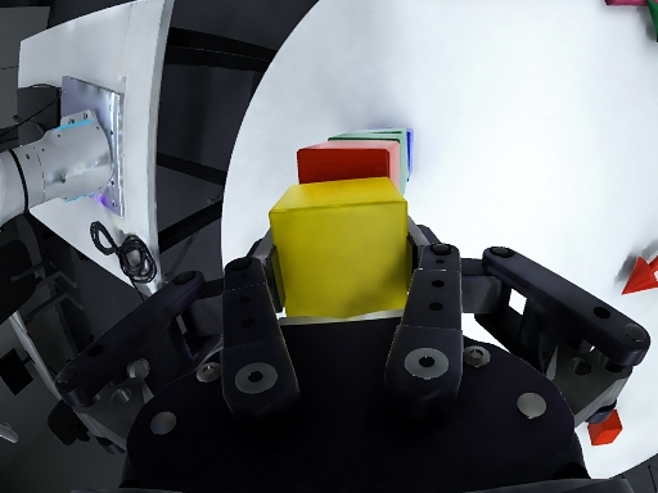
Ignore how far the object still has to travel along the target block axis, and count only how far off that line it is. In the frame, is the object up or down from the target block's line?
It's down from the line in the frame.
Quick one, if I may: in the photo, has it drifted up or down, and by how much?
Down, 14.7 mm
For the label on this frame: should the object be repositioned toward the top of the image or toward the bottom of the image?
Top
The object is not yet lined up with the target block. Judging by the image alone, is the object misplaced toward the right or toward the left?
Toward the right
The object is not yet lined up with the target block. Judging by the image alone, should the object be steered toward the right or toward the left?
Toward the left
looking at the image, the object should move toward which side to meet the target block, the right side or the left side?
the left side
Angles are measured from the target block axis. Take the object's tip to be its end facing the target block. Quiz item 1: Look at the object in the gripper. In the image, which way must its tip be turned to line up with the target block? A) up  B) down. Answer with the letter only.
A
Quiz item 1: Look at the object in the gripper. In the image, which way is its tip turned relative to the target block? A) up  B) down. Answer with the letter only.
B
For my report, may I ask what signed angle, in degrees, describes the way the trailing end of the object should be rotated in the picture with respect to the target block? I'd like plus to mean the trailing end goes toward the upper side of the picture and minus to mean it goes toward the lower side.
-3°
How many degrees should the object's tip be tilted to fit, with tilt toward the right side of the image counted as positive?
17°
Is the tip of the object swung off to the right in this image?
No.
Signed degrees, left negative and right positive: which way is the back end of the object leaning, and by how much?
+17°
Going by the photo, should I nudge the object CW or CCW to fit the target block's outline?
Nudge it 3° CW.
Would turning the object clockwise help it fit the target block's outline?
Yes.
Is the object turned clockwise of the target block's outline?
No.
